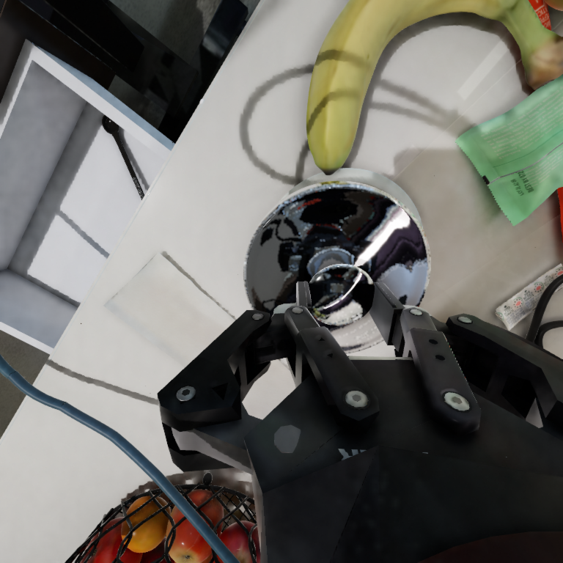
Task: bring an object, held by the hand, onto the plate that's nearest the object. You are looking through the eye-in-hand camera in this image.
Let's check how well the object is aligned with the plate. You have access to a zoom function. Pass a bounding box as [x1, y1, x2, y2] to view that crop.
[160, 90, 510, 440]
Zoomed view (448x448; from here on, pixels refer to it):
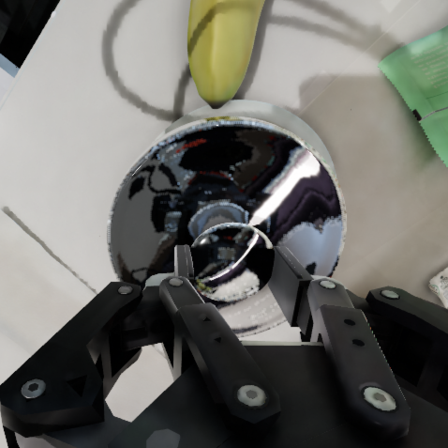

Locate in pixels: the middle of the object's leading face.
(220, 234)

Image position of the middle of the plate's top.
(233, 215)

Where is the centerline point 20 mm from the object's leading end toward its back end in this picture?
(225, 249)

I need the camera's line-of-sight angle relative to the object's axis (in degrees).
23

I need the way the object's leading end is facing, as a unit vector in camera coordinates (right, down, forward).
[0.04, -0.40, 0.91]

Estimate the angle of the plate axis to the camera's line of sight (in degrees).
22

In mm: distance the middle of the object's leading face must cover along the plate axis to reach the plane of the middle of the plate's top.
41.8 mm

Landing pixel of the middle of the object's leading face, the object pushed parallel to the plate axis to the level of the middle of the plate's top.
(206, 216)

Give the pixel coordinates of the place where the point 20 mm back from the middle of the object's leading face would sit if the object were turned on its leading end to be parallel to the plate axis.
(228, 246)

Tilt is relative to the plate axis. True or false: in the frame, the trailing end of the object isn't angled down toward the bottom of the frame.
False

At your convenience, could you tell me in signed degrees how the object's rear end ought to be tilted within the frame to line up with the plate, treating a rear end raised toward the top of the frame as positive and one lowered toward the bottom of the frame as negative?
+4°

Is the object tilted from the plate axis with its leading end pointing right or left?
right

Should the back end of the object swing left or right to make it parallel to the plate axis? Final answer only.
right
